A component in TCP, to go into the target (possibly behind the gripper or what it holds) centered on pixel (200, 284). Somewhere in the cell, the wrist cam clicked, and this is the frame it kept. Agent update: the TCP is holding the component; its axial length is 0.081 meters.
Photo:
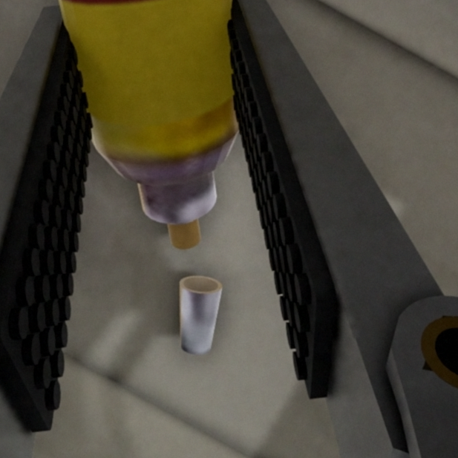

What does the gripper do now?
Swing the component's rear end 11° to the right and 22° further from the camera, pivoting on its leading end. Shift the component 4.6 mm to the right and 2.2 mm further from the camera. Then slide it straight in.
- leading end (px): (185, 239)
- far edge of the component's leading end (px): (185, 229)
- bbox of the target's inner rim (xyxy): [183, 277, 218, 292]
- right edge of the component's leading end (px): (201, 238)
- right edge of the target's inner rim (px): (218, 286)
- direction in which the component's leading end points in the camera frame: [0.13, 0.88, 0.46]
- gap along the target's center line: 12.0 mm
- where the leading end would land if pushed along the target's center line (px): (181, 286)
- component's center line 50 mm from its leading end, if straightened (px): (202, 31)
